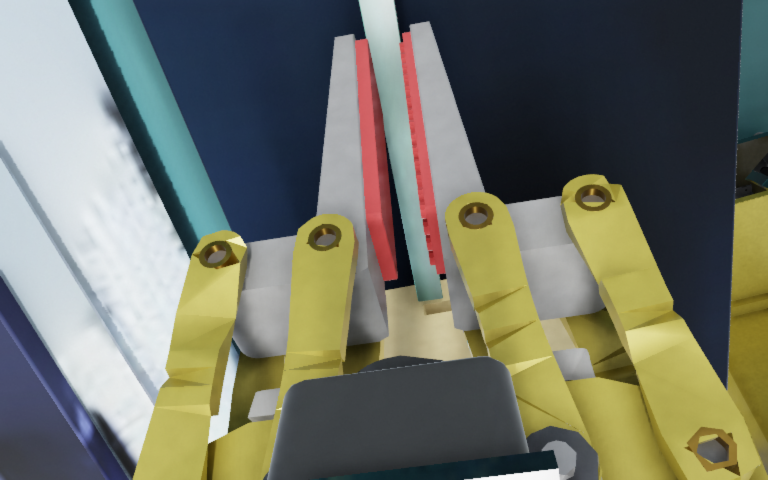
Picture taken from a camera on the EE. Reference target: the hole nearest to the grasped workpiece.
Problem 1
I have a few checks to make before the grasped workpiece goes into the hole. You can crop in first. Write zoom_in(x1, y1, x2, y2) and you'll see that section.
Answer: zoom_in(370, 250, 480, 360)
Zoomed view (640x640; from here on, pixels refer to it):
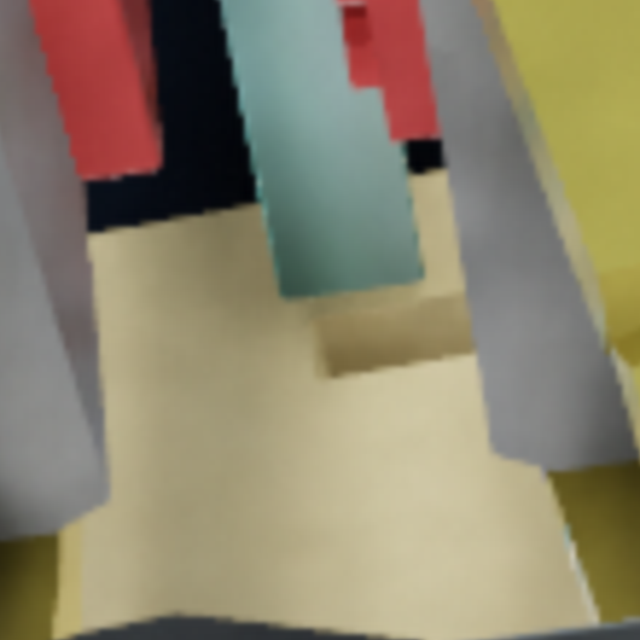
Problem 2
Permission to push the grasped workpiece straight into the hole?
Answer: No. Swing the grasped workpiece's back end 6° left and 11° toward the camera, pivoting on its leading end. Shift the grasped workpiece 2.0 mm right and 3.4 mm toward the camera. Then slide it straight in.
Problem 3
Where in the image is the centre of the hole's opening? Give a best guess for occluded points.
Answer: (406, 333)
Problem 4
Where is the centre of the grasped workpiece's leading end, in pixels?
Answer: (352, 282)
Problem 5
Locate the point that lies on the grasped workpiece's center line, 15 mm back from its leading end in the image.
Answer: (315, 80)
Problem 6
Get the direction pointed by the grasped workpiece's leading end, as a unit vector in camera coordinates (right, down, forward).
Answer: [0.17, 0.76, 0.63]
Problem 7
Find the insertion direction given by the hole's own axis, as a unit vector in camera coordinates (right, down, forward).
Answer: [0.23, 0.60, 0.77]
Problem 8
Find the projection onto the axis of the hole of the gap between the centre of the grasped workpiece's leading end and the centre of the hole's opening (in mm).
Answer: 1.3 mm
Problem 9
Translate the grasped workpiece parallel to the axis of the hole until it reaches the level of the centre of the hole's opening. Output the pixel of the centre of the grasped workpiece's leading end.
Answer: (356, 295)
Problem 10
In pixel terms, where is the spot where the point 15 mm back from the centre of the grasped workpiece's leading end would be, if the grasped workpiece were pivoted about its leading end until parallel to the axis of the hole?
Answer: (301, 128)
